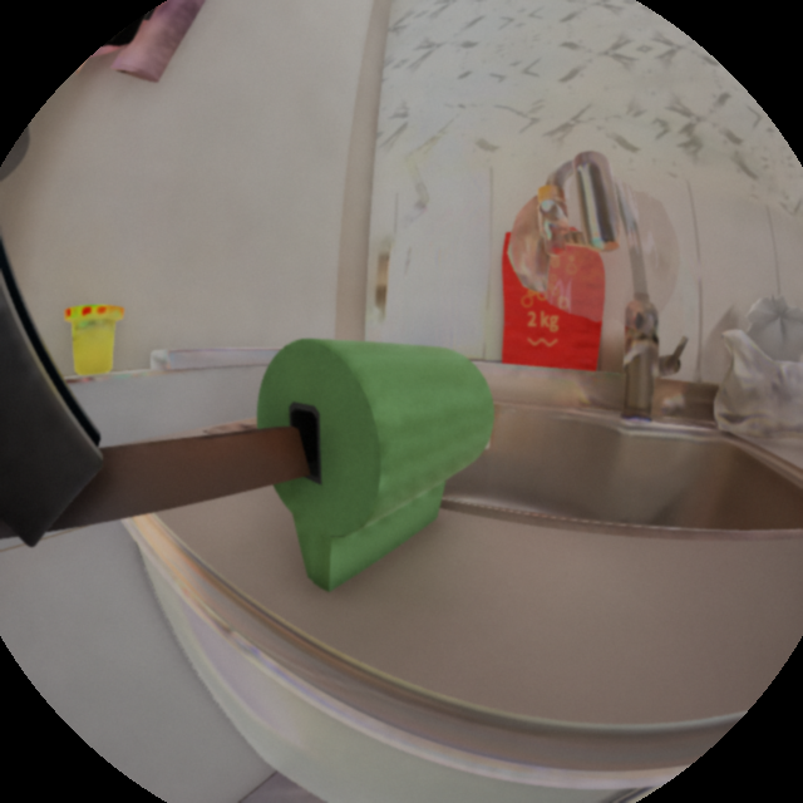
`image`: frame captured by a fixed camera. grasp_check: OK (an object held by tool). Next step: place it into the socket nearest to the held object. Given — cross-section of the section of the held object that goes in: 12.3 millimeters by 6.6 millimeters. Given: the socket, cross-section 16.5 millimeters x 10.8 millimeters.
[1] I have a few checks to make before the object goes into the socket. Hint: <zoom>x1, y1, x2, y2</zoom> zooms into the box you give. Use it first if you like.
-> <zoom>150, 290, 420, 560</zoom>
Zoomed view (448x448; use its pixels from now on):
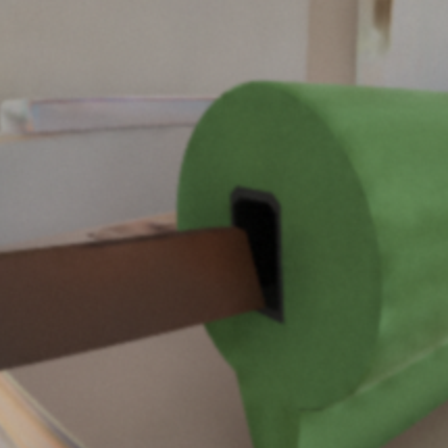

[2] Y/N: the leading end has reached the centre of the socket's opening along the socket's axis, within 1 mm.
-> no

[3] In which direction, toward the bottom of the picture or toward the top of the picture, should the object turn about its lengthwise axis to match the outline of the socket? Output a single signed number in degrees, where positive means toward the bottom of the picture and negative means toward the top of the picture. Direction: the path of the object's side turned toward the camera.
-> 25

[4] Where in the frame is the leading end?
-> [254, 266]

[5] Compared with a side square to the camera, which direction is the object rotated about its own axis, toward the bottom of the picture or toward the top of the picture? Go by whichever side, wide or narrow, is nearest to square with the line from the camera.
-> up

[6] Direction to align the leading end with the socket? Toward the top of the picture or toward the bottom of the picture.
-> up

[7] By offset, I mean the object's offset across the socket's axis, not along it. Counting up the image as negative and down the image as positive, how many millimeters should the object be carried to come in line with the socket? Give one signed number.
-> -2 mm

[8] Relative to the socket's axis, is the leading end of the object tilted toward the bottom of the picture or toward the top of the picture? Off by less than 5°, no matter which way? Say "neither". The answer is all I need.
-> neither

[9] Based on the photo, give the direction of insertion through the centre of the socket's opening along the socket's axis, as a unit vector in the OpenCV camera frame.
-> [0.59, -0.10, 0.80]

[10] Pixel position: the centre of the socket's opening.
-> [255, 252]

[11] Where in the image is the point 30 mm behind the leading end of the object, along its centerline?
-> [52, 304]

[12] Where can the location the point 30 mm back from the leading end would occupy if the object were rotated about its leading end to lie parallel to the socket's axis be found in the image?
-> [54, 314]

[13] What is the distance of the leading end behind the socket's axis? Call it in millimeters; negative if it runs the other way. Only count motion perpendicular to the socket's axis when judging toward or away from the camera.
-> -4

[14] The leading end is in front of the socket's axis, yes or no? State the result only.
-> yes

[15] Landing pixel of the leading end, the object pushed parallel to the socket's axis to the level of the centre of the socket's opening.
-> [272, 262]

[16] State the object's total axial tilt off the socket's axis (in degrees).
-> 2°
